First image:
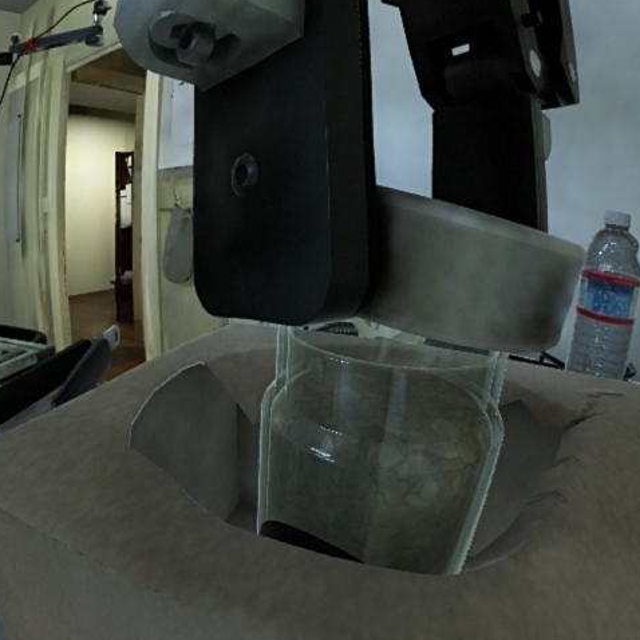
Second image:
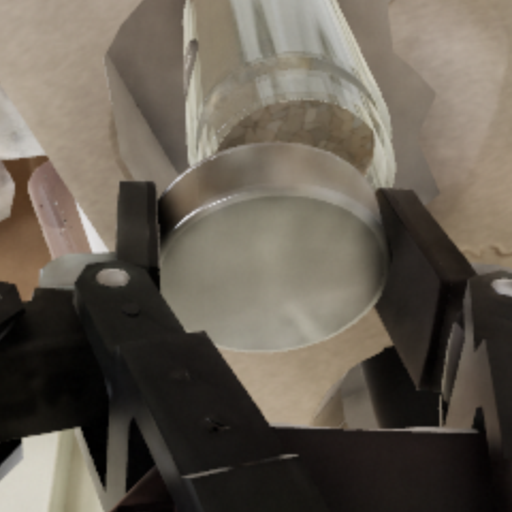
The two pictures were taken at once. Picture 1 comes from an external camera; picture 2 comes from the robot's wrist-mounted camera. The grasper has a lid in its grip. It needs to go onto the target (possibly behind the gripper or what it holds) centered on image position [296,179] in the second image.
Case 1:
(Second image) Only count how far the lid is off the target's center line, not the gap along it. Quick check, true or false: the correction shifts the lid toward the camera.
True
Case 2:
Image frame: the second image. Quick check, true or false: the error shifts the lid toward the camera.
False
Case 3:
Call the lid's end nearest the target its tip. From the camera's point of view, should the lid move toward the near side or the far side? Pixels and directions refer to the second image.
Toward the near side.
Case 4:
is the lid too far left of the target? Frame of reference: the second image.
yes
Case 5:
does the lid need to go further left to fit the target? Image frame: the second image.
no
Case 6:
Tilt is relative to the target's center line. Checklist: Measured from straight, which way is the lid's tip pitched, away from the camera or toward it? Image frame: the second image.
The tip is pitched 9.3° toward the camera.
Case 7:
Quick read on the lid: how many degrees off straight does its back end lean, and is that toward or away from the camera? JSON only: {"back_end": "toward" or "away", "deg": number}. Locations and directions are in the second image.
{"back_end": "away", "deg": 9.3}
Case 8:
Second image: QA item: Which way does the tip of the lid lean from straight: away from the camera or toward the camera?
The tip leans 9.3° toward the camera.
